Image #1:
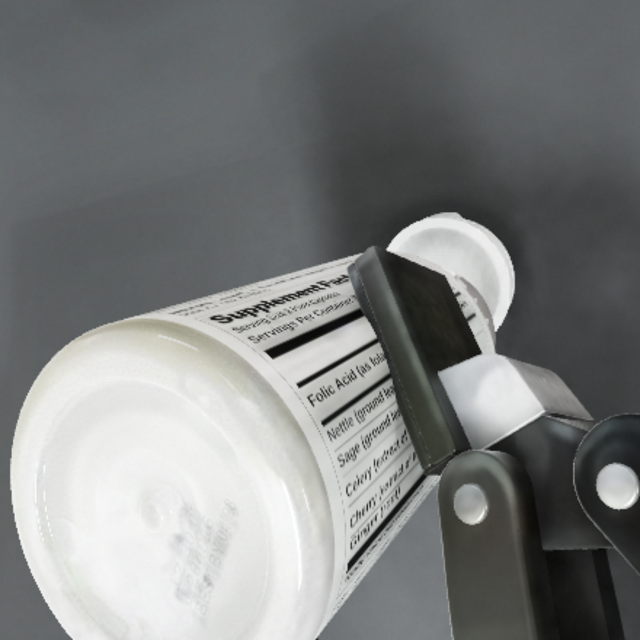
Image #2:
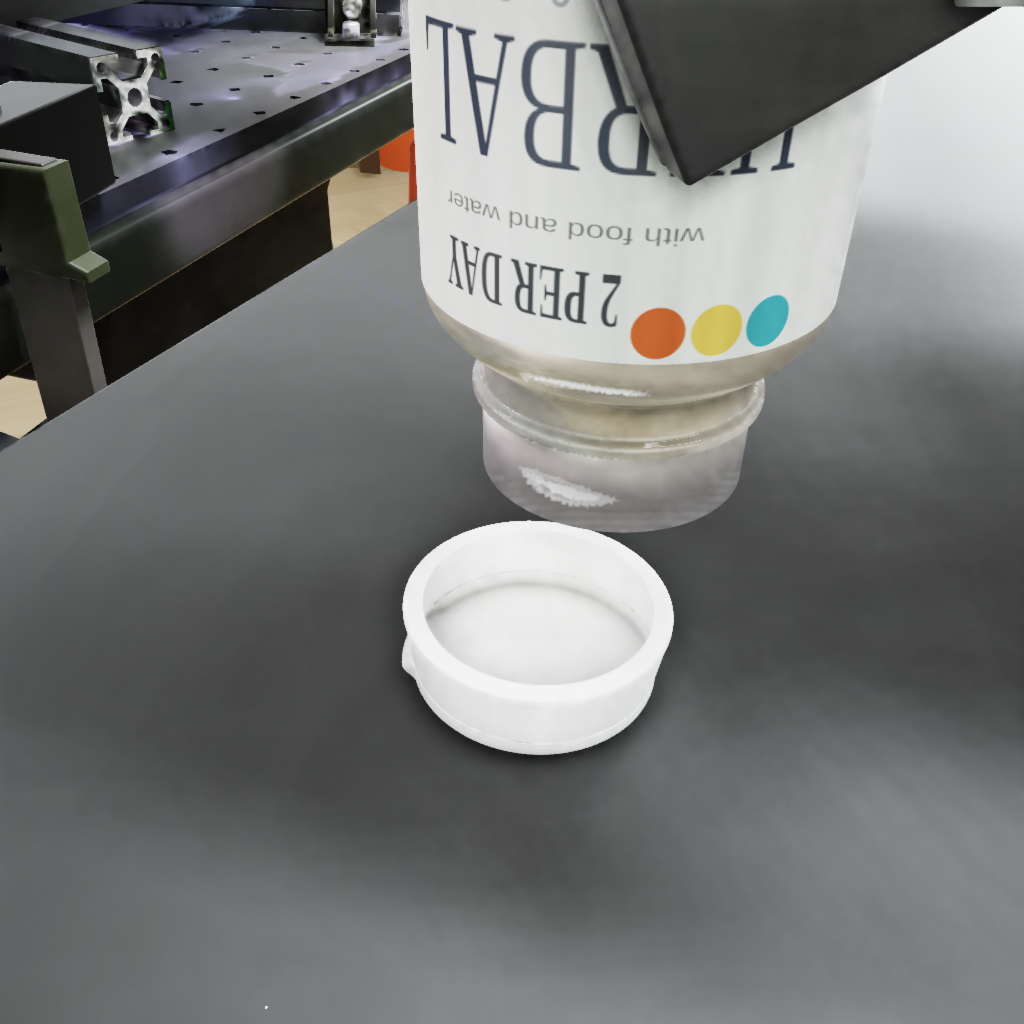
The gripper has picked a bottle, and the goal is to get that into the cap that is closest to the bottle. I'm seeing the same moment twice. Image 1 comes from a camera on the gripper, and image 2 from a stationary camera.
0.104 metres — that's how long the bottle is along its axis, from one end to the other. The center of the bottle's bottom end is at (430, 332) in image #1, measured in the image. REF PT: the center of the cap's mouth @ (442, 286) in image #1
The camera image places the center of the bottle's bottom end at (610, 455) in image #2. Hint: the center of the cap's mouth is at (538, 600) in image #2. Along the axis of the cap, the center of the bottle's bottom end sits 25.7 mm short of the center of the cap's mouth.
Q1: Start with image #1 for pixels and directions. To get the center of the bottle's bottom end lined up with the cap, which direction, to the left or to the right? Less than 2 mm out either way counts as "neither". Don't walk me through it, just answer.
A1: left

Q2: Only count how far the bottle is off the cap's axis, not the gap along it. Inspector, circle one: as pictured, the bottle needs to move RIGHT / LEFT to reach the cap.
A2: Left

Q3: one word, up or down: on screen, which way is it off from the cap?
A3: down

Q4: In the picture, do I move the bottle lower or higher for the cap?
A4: Move it higher in the picture.

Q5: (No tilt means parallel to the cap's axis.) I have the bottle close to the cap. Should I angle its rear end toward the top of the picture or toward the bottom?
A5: Bottom

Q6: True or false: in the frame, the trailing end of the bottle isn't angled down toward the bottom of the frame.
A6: True

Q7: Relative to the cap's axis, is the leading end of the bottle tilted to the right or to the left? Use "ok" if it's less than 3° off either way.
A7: ok
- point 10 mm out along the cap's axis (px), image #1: (431, 292)
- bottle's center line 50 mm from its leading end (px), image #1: (342, 390)
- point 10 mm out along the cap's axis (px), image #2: (542, 549)
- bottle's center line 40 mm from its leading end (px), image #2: (635, 158)
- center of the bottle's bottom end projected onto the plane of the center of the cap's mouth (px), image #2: (593, 596)
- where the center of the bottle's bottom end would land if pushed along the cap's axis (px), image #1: (458, 310)

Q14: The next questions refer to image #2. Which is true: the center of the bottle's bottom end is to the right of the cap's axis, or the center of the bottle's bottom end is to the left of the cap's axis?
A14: right

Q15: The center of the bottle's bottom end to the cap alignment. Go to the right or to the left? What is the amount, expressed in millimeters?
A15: left, 8 mm
